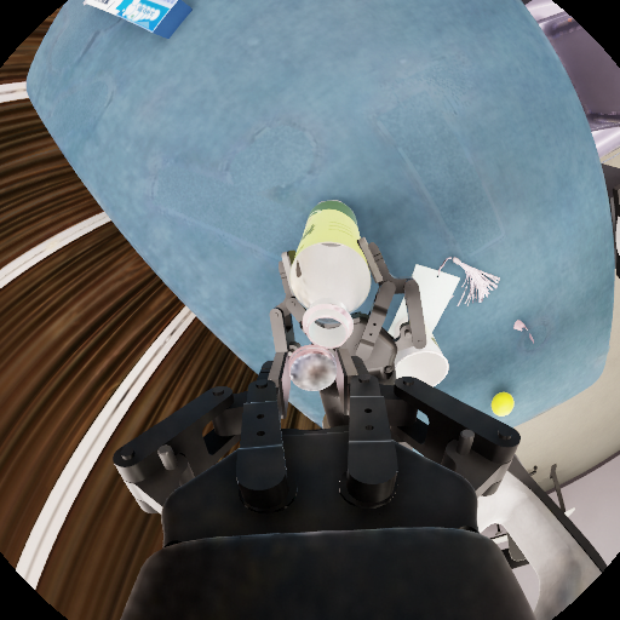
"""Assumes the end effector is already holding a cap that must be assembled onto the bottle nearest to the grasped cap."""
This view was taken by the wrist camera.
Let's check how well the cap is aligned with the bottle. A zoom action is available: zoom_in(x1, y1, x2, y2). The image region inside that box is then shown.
zoom_in(280, 290, 410, 420)
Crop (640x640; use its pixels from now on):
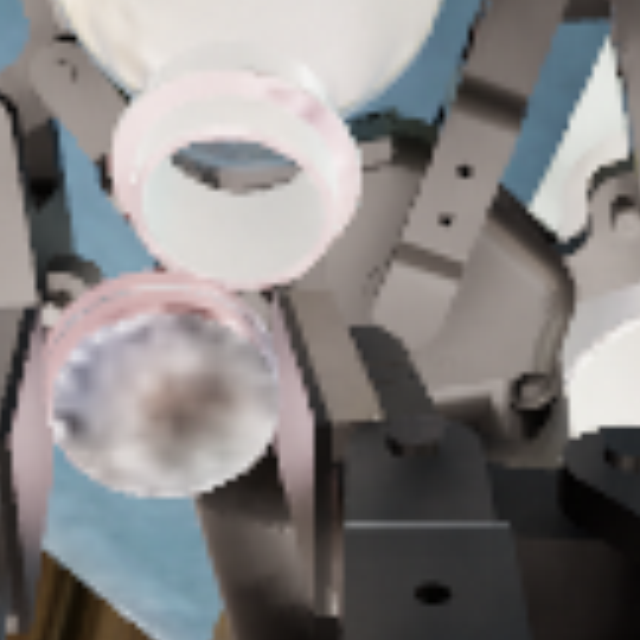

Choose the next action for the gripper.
Swing the cap's back end 8 degrees to the left and 13 degrees further from the camera, pivoting on its leading end. Move the cap 5 mm to the right and 18 mm nearer to the camera. Then guide it straight on.

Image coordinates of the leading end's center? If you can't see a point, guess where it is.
[159, 370]

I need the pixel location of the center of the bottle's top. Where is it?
[232, 213]

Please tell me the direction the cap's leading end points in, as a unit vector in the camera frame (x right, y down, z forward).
[-0.01, -0.38, 0.93]

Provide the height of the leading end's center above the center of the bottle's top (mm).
11

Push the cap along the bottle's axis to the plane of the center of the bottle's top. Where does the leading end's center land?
[171, 311]

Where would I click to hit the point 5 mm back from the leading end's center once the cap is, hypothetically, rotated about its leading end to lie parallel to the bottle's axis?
[153, 400]

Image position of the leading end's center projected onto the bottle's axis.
[223, 271]
